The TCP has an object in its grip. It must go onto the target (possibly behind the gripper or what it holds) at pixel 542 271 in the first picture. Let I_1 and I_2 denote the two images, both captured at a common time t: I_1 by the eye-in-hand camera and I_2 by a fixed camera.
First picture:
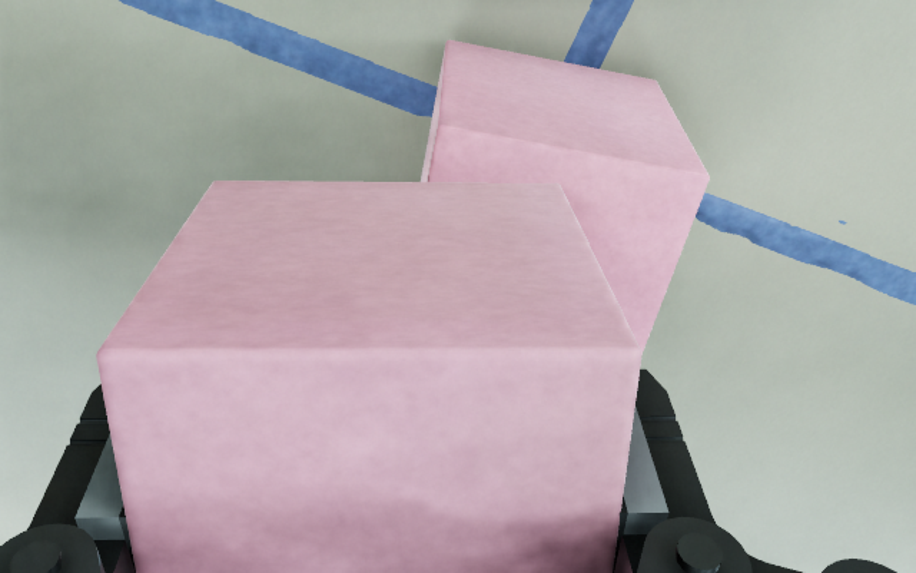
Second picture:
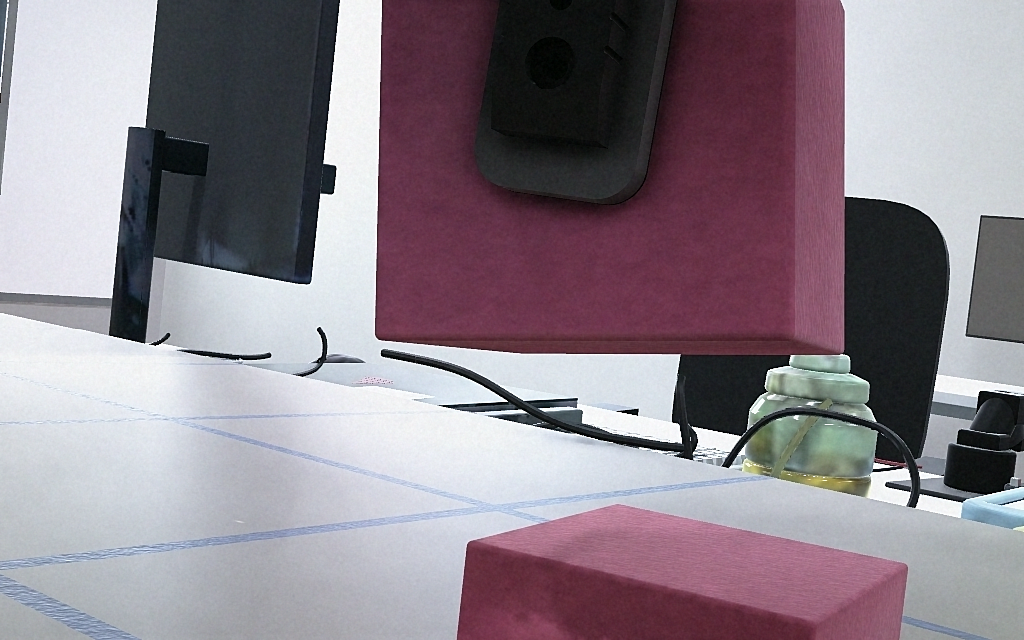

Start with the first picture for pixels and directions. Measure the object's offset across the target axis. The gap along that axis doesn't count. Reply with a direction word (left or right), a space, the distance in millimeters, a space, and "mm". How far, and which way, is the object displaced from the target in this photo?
left 30.7 mm
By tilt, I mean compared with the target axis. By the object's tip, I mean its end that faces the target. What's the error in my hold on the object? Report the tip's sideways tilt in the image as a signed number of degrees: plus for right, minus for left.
-4°
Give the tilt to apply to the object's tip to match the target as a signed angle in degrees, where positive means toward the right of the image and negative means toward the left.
+4°
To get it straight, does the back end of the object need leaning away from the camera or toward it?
Away from the camera
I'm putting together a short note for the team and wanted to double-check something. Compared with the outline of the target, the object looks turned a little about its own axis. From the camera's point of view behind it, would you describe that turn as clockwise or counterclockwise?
Counterclockwise
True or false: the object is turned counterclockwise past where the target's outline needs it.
True
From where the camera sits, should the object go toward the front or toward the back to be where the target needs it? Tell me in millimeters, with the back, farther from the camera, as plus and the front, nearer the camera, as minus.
+8.9 mm
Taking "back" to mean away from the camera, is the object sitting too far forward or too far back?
too far forward
